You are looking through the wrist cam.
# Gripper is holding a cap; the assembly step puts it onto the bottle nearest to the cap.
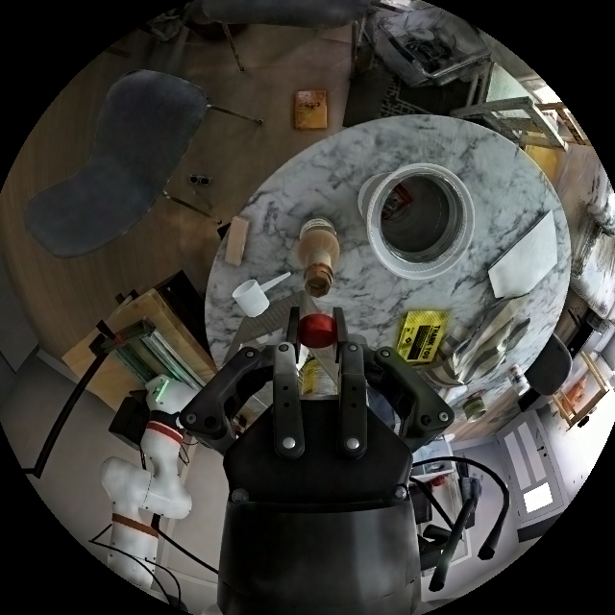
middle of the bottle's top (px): (317, 286)
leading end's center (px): (316, 324)
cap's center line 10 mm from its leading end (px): (316, 336)
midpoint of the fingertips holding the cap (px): (316, 317)
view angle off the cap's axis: 53 degrees
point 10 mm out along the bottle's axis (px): (317, 293)
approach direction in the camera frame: [0.04, -0.58, 0.82]
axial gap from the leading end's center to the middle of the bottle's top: 36.4 mm
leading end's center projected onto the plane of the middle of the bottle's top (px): (316, 296)
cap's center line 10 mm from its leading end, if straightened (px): (316, 334)
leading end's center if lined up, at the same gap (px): (317, 313)
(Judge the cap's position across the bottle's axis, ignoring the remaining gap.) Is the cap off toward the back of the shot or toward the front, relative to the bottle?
Toward the back
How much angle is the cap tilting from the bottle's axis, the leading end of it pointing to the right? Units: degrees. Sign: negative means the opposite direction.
0
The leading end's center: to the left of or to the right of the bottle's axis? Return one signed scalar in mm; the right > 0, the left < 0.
-0.2
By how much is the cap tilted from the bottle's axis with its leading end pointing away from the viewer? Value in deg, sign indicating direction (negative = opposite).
-13
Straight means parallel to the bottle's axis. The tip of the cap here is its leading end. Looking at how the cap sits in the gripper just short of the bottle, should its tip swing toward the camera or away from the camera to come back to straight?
Its tip should swing 13° away from the camera.
